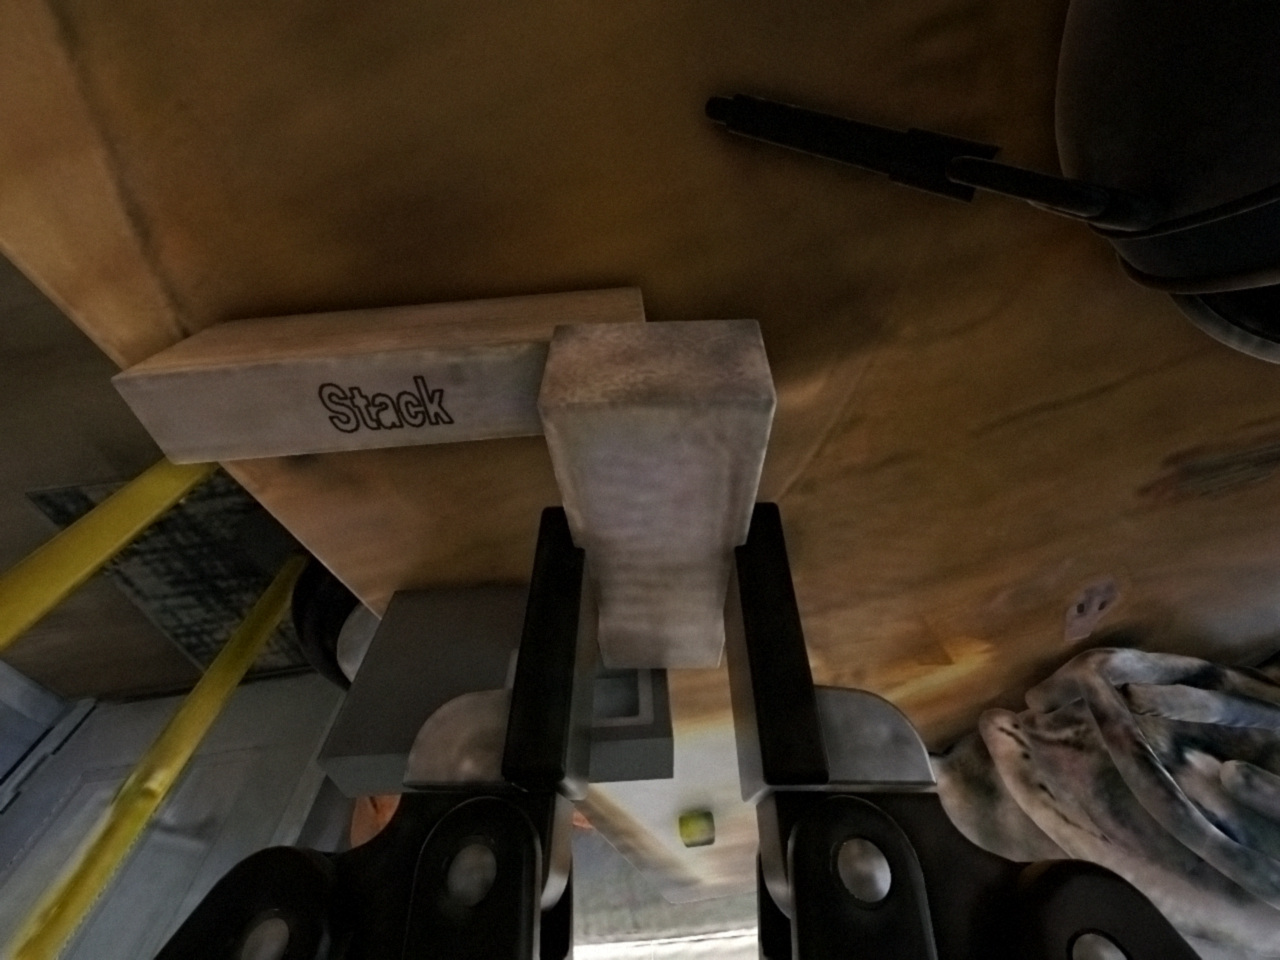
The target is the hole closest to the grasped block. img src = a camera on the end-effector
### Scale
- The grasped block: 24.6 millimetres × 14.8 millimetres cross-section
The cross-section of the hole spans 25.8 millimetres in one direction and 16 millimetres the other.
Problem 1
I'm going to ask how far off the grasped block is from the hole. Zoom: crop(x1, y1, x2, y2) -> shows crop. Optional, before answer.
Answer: crop(390, 150, 990, 750)
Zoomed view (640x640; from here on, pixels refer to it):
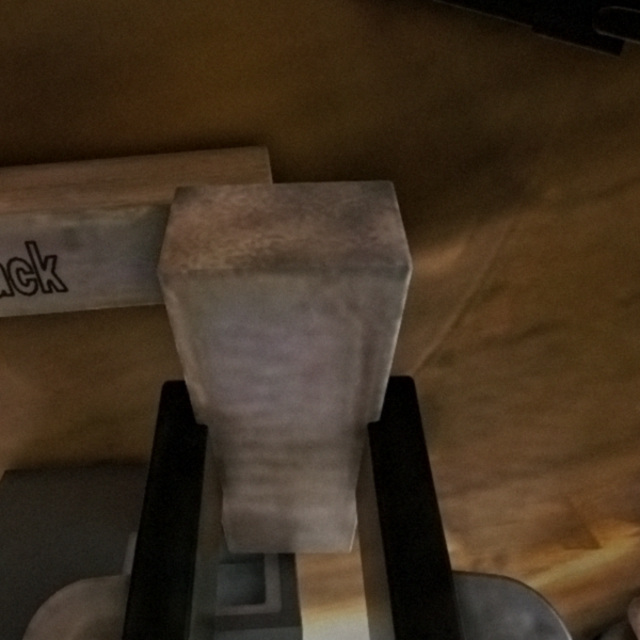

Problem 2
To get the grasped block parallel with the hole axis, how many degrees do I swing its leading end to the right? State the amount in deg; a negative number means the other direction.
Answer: -1.9

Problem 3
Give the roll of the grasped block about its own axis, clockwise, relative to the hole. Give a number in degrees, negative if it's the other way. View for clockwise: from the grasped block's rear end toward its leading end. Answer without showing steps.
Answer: 3.7

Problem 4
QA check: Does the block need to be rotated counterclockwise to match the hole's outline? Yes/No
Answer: Yes

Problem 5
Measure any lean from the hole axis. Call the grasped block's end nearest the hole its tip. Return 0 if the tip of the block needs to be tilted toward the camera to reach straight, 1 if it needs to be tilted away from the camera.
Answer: 0

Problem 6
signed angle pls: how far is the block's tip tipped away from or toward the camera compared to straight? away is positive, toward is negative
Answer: +13.7°

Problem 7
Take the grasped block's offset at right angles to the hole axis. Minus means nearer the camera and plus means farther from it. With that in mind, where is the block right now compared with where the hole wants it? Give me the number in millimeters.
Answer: +7 mm

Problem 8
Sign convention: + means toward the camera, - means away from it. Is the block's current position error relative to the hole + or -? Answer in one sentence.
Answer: The error is -.

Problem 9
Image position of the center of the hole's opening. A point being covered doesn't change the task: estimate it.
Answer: [200, 569]

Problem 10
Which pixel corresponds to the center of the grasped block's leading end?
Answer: [289, 518]

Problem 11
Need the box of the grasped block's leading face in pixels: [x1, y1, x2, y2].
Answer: [229, 485, 351, 553]

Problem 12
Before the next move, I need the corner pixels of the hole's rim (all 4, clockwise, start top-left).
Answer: [141, 538], [263, 531], [266, 603], [129, 611]

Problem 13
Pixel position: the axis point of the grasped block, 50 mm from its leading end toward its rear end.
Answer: [286, 371]

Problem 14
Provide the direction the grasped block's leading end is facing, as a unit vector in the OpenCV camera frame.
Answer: [0.04, 0.65, 0.76]

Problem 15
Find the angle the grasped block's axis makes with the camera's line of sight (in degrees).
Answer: 23.0°

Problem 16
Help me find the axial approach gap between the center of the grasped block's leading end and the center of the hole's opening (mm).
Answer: 3 mm

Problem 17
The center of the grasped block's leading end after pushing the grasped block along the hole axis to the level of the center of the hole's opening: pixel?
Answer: [289, 527]
